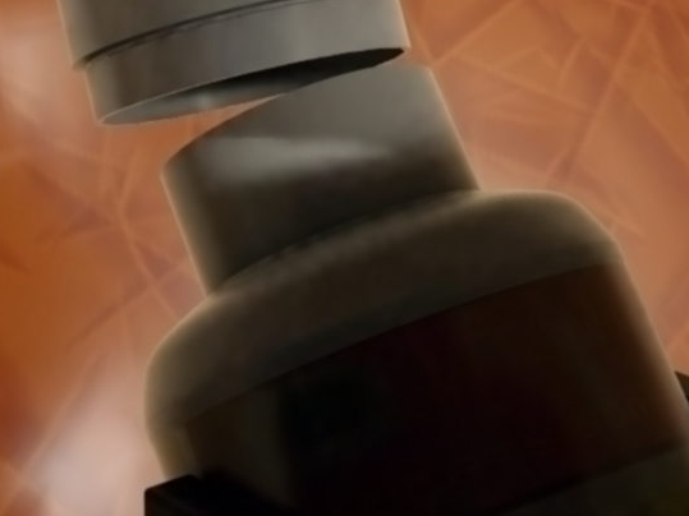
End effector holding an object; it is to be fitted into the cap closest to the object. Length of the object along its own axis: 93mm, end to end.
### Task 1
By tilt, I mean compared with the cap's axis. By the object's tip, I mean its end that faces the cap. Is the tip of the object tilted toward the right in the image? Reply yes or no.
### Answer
no

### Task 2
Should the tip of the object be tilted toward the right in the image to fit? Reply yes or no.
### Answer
yes

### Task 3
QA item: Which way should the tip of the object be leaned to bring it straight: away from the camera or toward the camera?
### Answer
The tip should be leaned 10° toward the camera.

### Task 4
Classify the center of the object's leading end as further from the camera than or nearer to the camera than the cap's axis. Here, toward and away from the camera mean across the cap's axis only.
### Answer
Nearer
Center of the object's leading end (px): (296,127)
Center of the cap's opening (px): (253,87)
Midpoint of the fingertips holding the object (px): (362,482)
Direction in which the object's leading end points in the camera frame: [-0.34, -0.89, 0.30]
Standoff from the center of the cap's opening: 5.8 mm
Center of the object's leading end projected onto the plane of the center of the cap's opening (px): (284,77)
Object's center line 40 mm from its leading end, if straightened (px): (382,480)
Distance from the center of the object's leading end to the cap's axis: 4.8 mm
